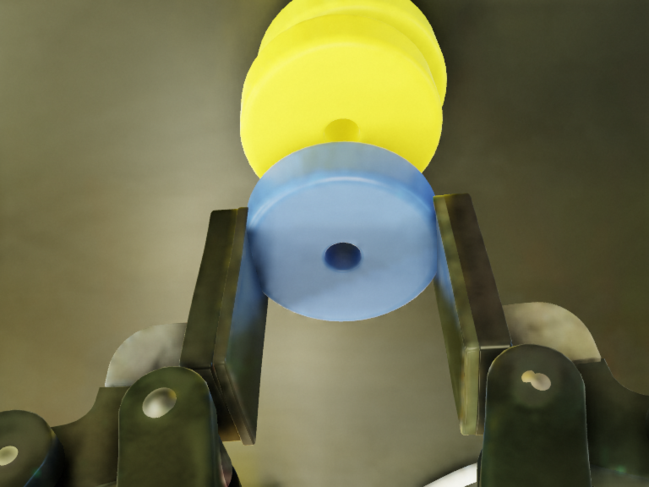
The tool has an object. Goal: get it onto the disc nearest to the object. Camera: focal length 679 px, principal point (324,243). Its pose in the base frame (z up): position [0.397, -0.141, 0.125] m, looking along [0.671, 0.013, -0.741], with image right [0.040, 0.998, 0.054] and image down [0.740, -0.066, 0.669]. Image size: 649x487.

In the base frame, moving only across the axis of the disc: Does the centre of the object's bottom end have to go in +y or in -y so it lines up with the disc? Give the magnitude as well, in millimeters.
+y, 0.6 mm

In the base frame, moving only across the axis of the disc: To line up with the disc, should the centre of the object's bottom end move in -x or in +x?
-x

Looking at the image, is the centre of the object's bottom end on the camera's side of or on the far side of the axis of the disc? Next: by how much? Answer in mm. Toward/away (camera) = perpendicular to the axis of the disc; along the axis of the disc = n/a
far side, 16.6 mm

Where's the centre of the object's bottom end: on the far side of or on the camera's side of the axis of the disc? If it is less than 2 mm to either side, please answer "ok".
far side
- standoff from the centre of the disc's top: 3.0 mm

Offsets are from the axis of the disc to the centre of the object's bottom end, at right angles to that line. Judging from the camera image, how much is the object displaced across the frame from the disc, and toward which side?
1.9 mm toward the left

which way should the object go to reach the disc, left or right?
right

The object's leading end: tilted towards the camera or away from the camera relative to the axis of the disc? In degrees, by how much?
away, 1 degree

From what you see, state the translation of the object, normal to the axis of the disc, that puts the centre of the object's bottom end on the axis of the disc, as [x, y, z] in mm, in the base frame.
[-16.7, 0.6, 0.0]

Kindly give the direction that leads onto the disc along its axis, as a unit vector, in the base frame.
[0.00, 0.00, -1.00]
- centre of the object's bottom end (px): (342,218)
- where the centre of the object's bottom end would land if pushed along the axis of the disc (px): (340,208)
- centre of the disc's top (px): (342,135)
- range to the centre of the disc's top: 12.2 cm
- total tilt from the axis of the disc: 3 degrees
